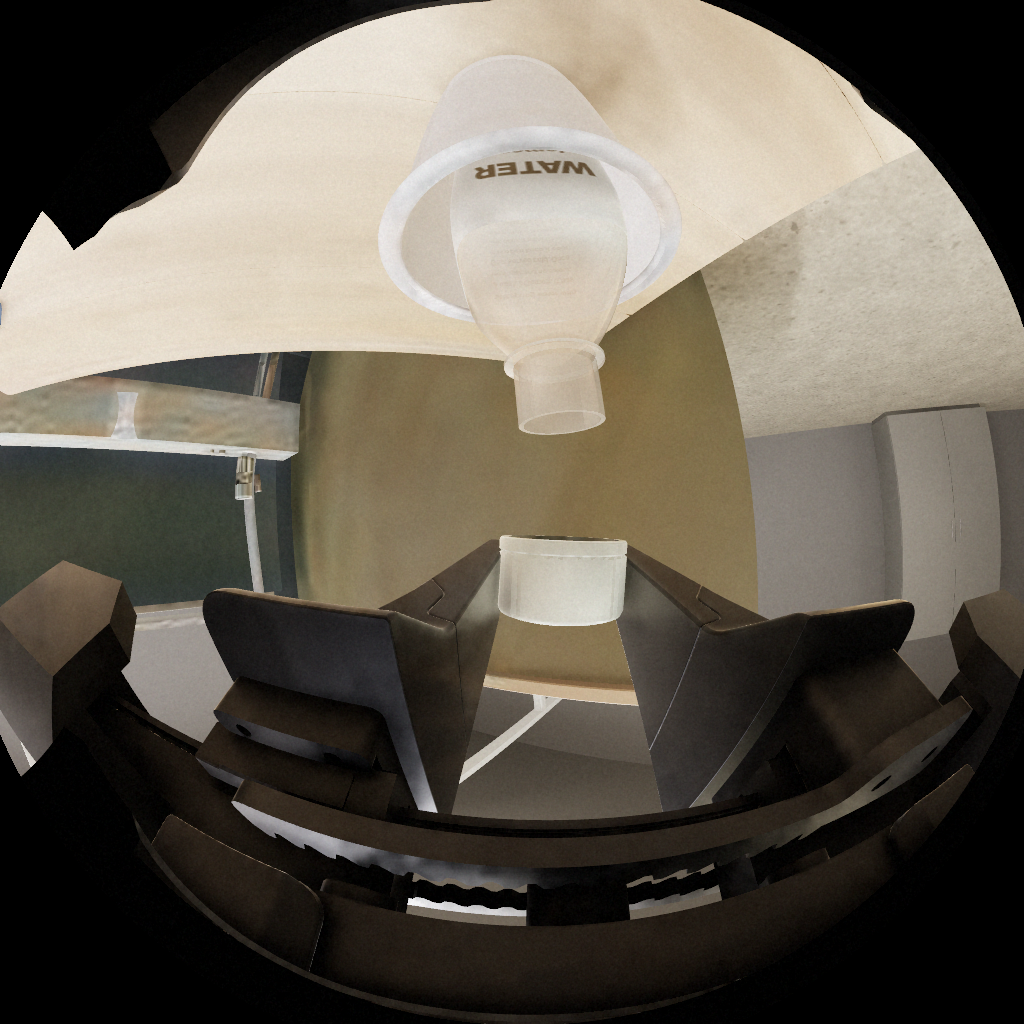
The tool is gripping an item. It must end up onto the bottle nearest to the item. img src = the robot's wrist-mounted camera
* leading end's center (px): (563, 538)
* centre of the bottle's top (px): (562, 423)
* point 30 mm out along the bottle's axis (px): (573, 529)
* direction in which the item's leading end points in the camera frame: [0.04, -1.00, 0.03]
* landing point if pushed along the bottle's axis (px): (551, 416)

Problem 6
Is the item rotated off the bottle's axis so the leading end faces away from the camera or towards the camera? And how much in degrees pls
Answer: 1 deg towards

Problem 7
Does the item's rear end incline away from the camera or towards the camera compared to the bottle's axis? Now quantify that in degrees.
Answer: 1 deg away

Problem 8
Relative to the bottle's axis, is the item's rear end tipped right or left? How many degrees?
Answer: 7 deg left

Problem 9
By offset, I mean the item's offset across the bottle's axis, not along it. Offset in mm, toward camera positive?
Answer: 8.0 mm
